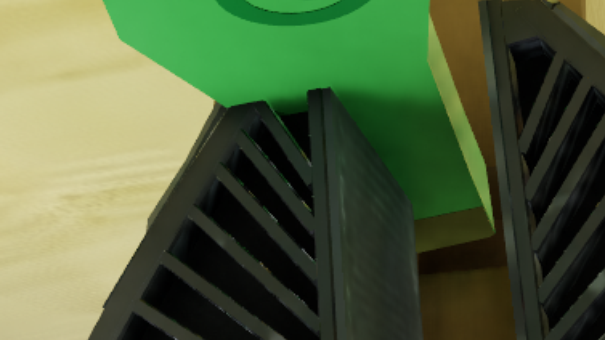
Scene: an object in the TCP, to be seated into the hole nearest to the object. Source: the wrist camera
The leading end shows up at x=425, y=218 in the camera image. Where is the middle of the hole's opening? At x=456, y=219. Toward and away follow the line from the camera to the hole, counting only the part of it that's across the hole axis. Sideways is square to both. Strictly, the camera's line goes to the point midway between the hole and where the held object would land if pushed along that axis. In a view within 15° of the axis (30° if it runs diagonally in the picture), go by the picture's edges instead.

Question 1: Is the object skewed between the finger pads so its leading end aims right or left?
left
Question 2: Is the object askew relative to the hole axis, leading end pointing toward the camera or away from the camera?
away
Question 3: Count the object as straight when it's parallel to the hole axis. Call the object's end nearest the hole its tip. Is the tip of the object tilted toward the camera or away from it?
away
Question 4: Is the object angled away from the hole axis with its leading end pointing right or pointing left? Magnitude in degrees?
left, 4°
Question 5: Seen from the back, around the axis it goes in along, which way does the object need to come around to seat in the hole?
Clockwise
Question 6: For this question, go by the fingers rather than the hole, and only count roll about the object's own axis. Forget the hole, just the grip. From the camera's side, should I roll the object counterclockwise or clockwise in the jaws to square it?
clockwise
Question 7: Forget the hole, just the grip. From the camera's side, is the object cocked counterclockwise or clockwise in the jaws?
counterclockwise
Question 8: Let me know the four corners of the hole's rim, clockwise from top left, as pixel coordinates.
x=381, y=180, x=536, y=161, x=537, y=263, x=375, y=279
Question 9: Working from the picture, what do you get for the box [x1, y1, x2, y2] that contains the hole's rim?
[375, 161, 537, 279]
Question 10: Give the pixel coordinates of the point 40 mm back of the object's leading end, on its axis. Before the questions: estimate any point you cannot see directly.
x=327, y=33
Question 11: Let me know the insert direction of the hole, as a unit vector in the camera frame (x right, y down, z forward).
[0.33, 0.56, 0.76]
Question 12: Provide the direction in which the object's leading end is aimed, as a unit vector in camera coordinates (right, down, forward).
[0.20, 0.51, 0.84]
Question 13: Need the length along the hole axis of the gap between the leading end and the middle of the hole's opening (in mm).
4 mm
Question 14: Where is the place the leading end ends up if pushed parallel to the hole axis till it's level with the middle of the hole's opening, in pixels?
x=438, y=234
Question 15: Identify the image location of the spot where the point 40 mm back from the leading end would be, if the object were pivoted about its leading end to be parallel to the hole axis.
x=258, y=7
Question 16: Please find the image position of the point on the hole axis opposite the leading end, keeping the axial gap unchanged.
x=444, y=204
